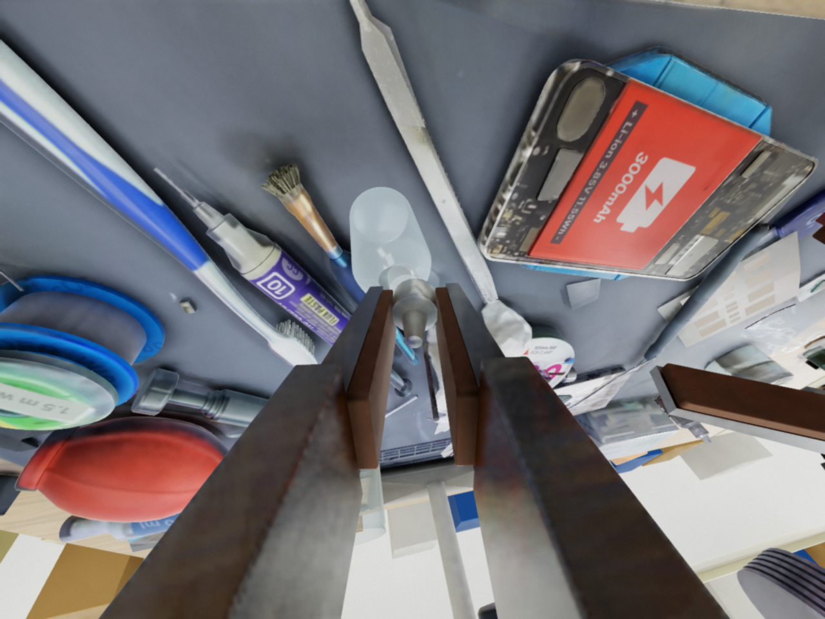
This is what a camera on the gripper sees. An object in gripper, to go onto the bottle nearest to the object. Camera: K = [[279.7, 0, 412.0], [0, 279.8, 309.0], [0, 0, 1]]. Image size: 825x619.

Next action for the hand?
Tilt the object's rear end 10 degrees right and 10 degrees to the far side, pivoting on its leading end. Shift the object 0.21 cm left and 0.09 cm to the near side. Then slide it straight on.
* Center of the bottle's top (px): [405, 287]
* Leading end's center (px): [415, 297]
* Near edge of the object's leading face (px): [410, 278]
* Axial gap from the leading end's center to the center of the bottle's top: 0.47 cm
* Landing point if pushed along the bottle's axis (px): [412, 287]
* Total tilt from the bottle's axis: 15 degrees
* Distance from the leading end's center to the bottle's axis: 0.23 cm
